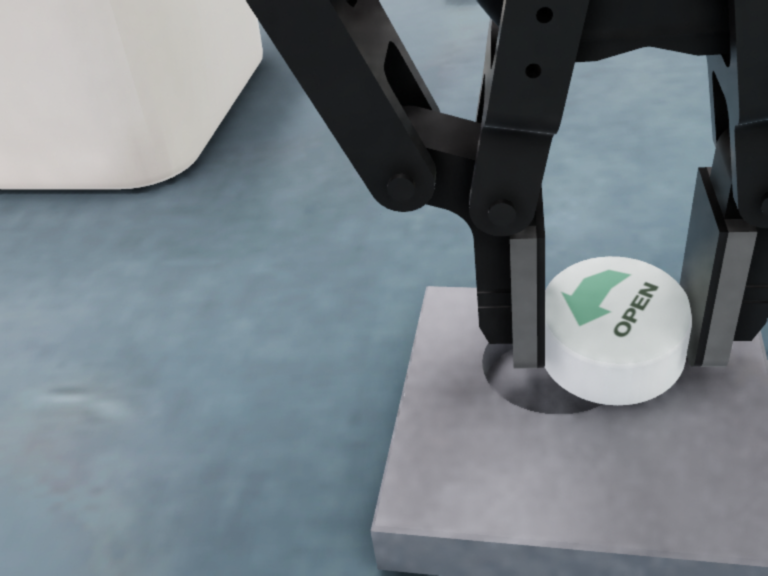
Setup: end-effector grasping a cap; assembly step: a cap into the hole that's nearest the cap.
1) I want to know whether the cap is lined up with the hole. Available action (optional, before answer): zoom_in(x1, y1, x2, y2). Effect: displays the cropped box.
zoom_in(320, 176, 720, 576)
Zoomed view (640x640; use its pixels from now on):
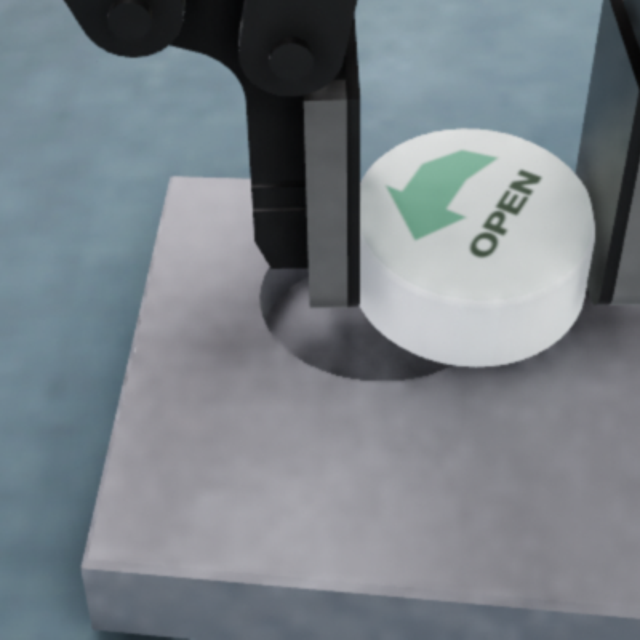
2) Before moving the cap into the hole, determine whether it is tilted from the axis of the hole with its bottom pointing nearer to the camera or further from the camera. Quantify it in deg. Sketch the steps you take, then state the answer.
Bottom at x=465, y=274
10 mm back along its center line: x=470, y=227
If it were straight, that would be at x=470, y=219
The difference has a component of 7.0 px nearer to the camera
At about 4.73 px/mm, that's 7.0 / 4.73 = 1.5 mm
Its top leans asin(1.5 / 10) = 9° that way, so its bottom points further from the camera
Answer: 9° further
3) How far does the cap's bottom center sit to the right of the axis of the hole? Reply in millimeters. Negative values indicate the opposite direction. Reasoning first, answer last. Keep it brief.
Bottom at x=465, y=274, hole at x=375, y=296
Gap along the axis ≈ 3.7 mm
Pushed straight in, it lands at x=464, y=293
Its miss has a component of 88.4 px to the right
Scale that way ≈ 7.18 px/mm
Offset = 88.4 / 7.18 = 12.3 mm
Answer: +12.3
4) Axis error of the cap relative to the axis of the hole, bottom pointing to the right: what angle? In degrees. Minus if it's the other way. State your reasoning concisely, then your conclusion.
Bottom at x=465, y=274
10 mm back along its center line: x=470, y=227
If it were straight, that would be at x=470, y=219
The difference has a component of 1.1 px to the right
At about 7.61 px/mm, that's 1.1 / 7.61 = 0.1 mm
Its top leans asin(0.1 / 10) = 1° that way, so its bottom points to the left
Answer: -1
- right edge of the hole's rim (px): x=495, y=304
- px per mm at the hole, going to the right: 7.1
